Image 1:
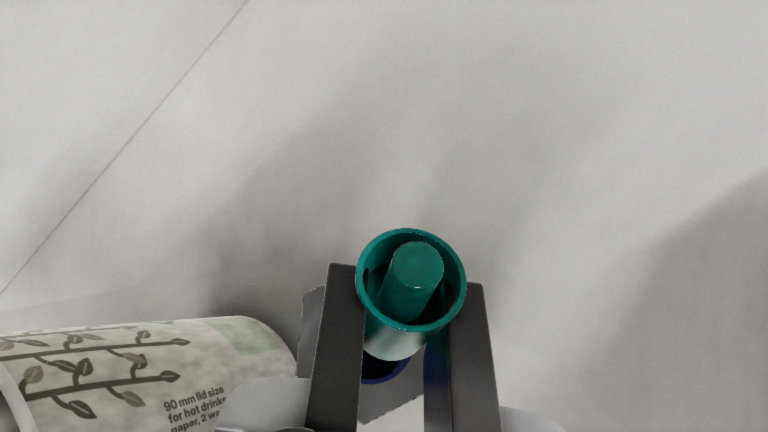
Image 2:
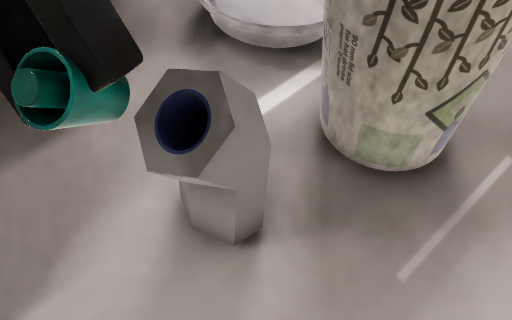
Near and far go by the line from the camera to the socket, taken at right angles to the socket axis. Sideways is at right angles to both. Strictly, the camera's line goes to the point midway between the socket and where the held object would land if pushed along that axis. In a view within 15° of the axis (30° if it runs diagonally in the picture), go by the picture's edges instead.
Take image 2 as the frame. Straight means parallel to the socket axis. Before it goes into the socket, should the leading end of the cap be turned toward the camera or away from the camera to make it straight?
toward
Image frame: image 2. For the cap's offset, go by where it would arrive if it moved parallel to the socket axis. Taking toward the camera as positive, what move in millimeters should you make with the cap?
2 mm
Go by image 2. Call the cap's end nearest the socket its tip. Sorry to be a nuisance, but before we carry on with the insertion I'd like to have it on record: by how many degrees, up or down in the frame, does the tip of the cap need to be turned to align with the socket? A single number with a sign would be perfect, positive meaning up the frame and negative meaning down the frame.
-12°
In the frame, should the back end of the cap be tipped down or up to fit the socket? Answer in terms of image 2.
up
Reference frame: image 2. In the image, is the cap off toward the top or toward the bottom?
Bottom
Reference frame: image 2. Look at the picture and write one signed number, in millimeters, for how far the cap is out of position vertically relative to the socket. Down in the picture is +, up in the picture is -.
+1 mm
